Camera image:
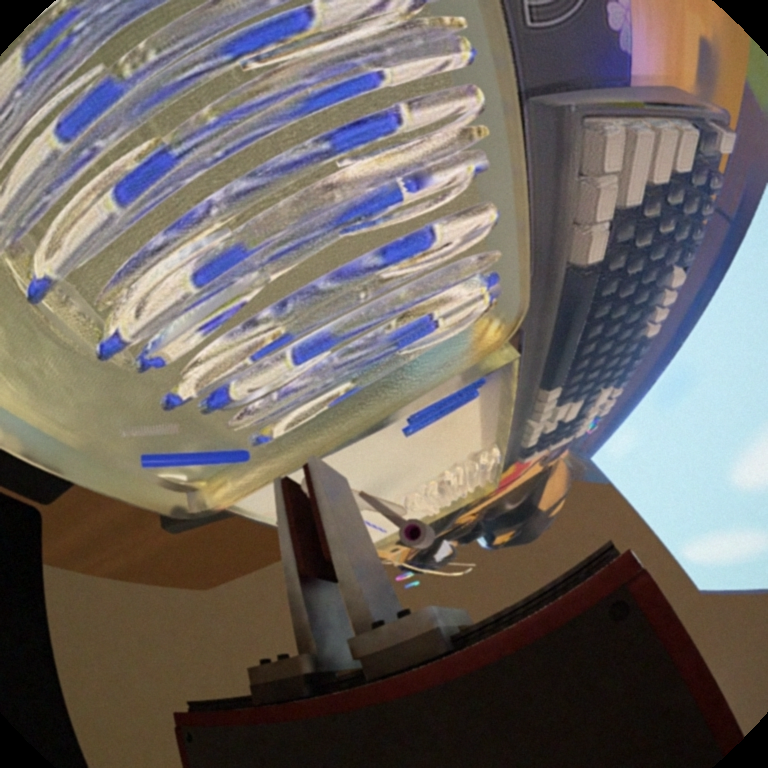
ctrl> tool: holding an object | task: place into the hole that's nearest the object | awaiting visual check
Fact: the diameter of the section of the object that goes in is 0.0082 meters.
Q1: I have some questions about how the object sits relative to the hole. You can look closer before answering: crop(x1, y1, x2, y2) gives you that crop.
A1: crop(370, 470, 470, 570)
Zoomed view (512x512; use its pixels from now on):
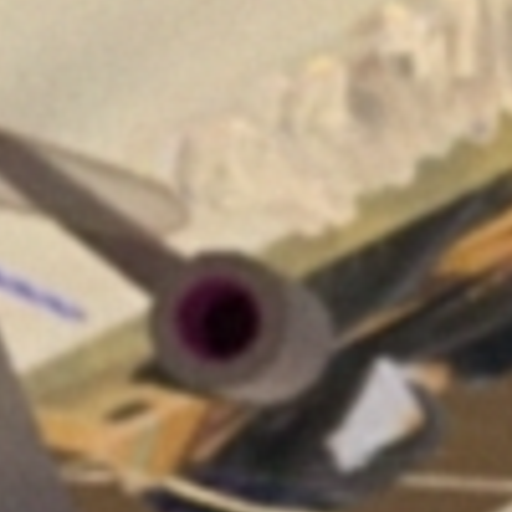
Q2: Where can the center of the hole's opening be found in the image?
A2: (217, 319)
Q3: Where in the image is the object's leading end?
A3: (179, 217)
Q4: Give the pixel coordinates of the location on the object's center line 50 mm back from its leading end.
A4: (50, 182)
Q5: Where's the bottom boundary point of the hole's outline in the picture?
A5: (218, 358)
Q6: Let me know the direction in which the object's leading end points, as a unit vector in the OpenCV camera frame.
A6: [0.36, 0.42, 0.84]
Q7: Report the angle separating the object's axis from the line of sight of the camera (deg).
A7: 18°
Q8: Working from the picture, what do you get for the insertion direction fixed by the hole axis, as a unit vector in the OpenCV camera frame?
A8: [0.29, 0.48, 0.83]
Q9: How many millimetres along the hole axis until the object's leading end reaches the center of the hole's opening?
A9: Can't tell exactly from nearly end-on: probably 0 to 24 mm. A look from the side would settle it.
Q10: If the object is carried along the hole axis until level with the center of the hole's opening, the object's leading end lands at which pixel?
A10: (206, 232)
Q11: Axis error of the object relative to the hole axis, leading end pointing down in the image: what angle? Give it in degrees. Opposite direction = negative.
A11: -3
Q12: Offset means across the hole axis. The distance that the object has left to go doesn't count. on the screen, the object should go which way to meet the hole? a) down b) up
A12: a
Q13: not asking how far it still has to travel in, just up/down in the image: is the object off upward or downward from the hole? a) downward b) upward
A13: b
